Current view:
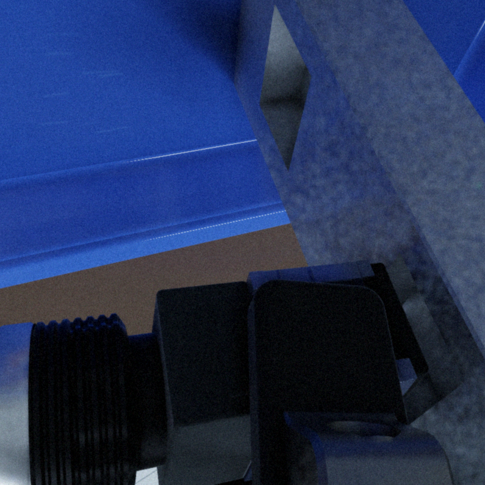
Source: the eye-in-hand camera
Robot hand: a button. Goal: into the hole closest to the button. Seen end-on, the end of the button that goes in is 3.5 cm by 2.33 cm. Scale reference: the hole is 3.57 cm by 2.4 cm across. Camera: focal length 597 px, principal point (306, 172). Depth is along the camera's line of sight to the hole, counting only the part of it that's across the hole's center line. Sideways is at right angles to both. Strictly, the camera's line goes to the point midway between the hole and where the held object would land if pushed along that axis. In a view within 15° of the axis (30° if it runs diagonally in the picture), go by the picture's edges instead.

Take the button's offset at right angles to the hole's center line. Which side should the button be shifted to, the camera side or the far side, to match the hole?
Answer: The camera side, 2.4 mm.
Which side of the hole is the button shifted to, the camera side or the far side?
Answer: The far side, 2.4 mm.
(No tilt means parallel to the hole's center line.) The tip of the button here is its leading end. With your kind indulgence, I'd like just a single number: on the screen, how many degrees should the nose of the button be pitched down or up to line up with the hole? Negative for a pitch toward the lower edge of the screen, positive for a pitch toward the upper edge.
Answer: +8°
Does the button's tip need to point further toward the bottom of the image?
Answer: No
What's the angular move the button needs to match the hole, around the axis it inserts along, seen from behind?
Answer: 8 degrees clockwise
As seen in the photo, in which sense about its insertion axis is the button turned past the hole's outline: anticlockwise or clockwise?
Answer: anticlockwise
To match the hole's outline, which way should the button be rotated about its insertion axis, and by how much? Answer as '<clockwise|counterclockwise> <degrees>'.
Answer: clockwise 8
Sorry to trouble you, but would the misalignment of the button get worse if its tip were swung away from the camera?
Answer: Yes
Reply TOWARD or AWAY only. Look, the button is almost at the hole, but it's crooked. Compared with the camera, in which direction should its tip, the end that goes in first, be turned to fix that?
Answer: TOWARD
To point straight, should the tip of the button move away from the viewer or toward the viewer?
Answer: toward
